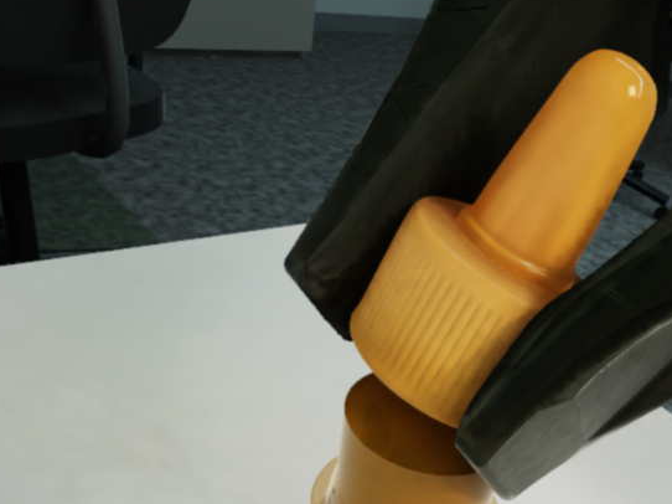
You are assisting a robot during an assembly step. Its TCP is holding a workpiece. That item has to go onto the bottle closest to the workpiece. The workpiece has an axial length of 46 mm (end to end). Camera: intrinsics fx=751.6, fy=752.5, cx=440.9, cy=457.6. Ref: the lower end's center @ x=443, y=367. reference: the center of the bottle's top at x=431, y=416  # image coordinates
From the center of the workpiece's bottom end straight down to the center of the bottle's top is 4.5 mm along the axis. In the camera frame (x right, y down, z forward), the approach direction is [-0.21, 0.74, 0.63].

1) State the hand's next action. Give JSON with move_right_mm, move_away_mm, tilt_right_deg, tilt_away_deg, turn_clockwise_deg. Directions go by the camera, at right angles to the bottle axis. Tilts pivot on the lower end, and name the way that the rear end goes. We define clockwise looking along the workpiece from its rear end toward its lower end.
{"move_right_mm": -0.1, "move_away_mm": -6.5, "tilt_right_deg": -16, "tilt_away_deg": -6, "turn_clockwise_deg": 0}
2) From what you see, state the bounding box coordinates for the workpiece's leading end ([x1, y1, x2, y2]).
[348, 304, 532, 439]
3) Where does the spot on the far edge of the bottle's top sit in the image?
x=442, y=370
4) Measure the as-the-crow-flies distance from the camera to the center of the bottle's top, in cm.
10.9 cm
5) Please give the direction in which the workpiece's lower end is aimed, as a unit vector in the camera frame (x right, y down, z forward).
[-0.47, 0.71, 0.52]
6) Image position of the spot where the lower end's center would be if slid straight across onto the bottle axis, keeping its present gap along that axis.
x=437, y=391
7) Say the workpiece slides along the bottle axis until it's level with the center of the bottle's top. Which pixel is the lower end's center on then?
x=437, y=391
